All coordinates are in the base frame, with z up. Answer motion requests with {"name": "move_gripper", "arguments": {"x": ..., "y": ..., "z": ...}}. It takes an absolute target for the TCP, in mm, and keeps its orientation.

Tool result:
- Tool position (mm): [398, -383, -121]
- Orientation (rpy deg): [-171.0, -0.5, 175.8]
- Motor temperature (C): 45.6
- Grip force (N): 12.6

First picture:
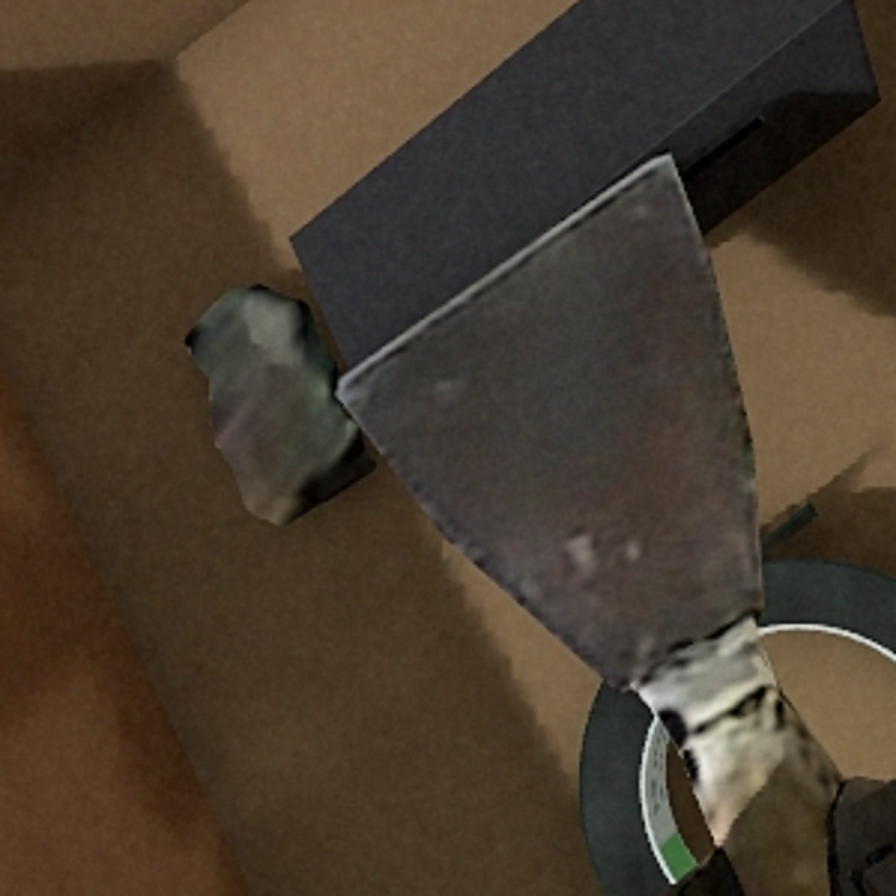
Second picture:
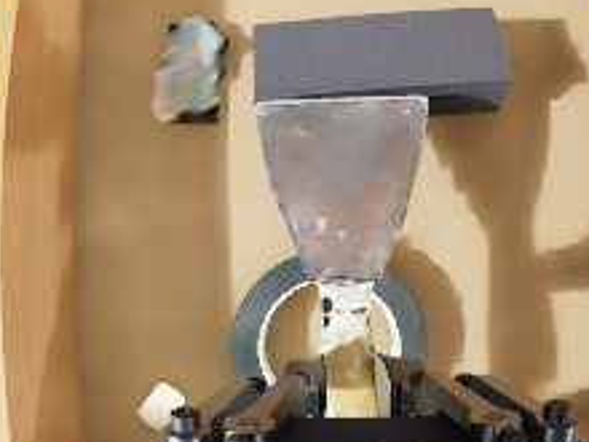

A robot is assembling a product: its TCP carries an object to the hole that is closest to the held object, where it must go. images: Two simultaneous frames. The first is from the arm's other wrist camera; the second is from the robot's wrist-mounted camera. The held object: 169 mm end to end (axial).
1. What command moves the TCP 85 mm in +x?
{"name": "move_gripper", "arguments": {"x": 483, "y": -383, "z": -121}}
